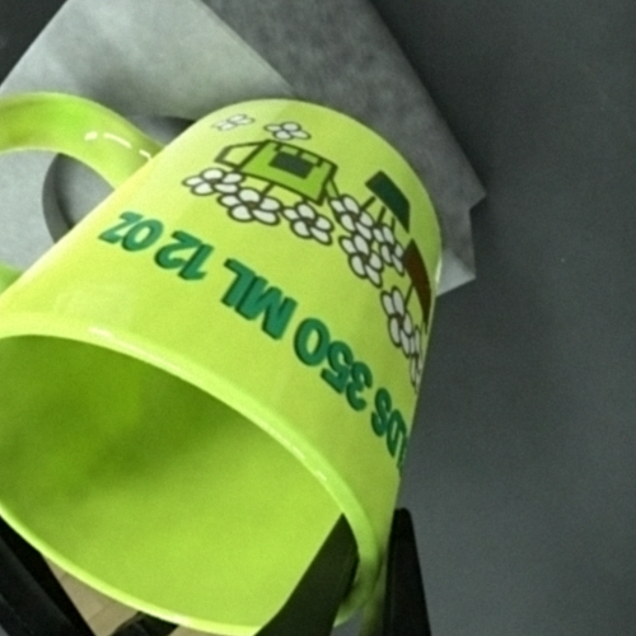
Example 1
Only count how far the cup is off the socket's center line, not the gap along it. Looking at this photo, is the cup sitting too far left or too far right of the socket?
It's sitting too far right.
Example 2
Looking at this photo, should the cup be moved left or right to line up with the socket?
It should be moved left.
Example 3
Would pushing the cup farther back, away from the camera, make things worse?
No
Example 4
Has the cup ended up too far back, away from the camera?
No
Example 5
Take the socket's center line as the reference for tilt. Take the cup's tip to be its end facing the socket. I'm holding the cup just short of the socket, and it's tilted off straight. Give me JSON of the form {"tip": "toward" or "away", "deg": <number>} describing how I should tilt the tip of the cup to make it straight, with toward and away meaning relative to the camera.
{"tip": "toward", "deg": 9.7}
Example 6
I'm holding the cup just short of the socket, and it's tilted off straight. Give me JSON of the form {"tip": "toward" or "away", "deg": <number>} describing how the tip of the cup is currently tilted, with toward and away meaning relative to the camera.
{"tip": "away", "deg": 9.7}
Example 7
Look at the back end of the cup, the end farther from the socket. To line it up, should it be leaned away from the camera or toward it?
Away
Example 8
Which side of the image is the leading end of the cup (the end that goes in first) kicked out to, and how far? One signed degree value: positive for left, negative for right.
-12.6°
